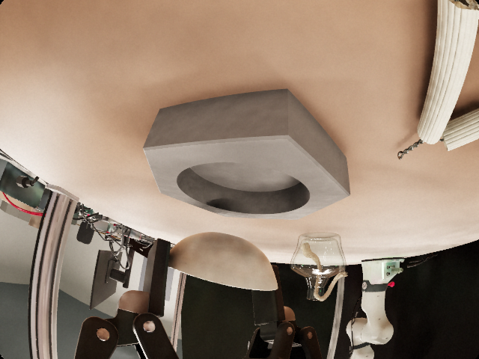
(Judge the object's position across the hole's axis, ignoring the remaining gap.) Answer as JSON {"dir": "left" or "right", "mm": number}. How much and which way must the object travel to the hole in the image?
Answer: {"dir": "right", "mm": 4.1}

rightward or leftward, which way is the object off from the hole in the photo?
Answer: leftward

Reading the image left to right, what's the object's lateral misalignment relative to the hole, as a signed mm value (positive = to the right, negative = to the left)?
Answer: -4.1 mm

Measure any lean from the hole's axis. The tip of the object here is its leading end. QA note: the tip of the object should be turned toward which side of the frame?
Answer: Left

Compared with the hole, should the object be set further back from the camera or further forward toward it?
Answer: Further forward
